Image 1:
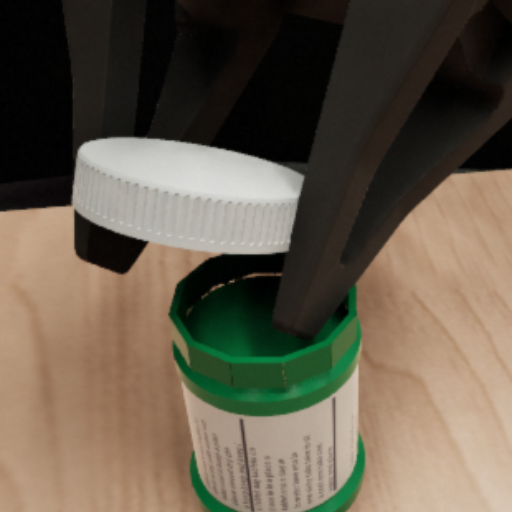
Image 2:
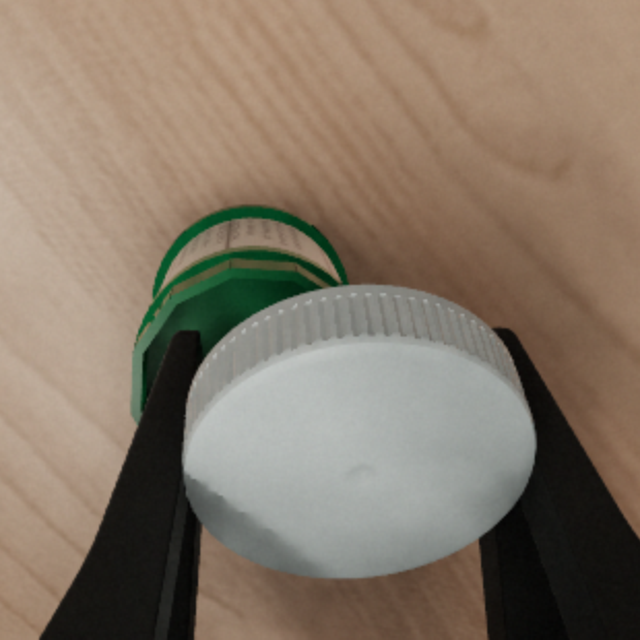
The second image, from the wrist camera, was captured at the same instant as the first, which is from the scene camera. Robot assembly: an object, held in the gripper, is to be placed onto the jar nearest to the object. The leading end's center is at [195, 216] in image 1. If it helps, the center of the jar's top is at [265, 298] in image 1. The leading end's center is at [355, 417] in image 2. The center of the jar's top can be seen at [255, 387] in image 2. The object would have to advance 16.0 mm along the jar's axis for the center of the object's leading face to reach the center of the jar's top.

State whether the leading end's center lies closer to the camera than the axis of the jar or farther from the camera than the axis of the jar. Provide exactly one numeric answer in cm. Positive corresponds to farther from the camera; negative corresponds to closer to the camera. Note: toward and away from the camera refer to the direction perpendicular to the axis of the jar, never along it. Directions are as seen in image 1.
0.57
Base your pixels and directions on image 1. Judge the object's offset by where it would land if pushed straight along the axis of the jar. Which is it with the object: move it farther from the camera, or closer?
Move it closer to the camera, 5.7 mm.
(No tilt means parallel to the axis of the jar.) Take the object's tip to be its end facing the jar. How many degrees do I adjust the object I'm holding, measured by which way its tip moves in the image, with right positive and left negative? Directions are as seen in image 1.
14.6°
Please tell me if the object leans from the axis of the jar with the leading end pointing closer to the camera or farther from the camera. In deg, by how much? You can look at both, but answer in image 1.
18.2° closer
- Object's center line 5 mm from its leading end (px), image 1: [199, 188]
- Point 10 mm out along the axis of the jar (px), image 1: [261, 255]
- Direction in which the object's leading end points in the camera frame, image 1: [-0.21, 0.93, 0.31]
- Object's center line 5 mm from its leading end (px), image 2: [359, 448]
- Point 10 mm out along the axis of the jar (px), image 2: [256, 415]
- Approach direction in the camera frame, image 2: [-0.13, -0.21, 0.97]
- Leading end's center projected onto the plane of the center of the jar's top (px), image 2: [340, 373]
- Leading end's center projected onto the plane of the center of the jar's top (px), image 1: [205, 286]
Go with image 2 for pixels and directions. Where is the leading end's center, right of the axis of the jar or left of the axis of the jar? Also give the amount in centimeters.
1.22 cm right
